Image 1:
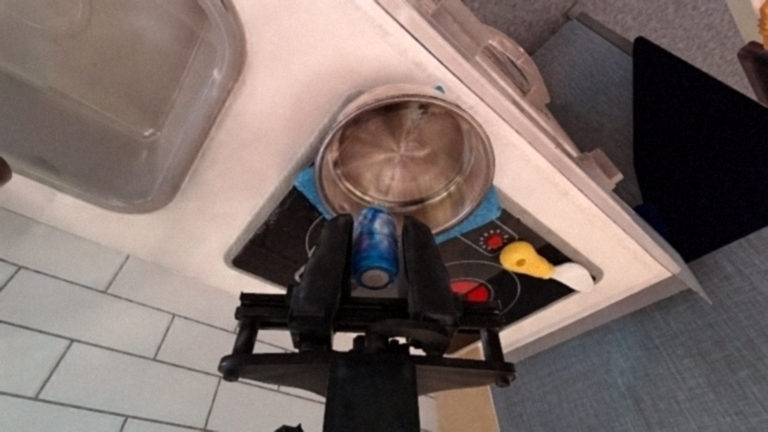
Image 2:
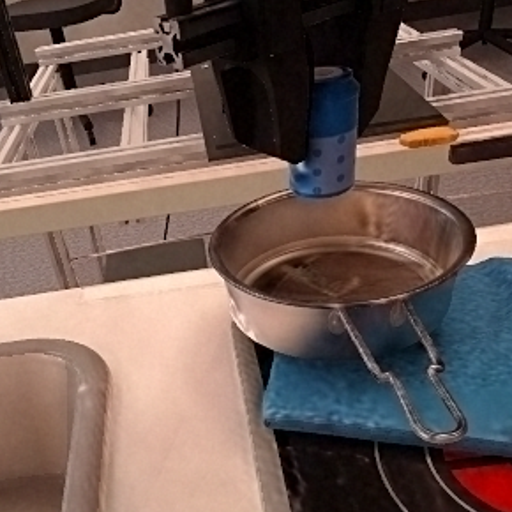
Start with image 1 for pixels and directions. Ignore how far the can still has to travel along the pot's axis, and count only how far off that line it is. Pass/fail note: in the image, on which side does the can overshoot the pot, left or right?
Left
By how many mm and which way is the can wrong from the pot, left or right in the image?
16 mm left
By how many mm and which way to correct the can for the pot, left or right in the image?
16 mm right
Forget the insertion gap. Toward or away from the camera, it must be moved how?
Toward the camera
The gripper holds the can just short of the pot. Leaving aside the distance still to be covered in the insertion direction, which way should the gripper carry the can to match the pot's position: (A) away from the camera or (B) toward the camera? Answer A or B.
B
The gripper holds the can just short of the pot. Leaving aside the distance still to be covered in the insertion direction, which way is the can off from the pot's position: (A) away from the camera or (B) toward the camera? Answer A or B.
A
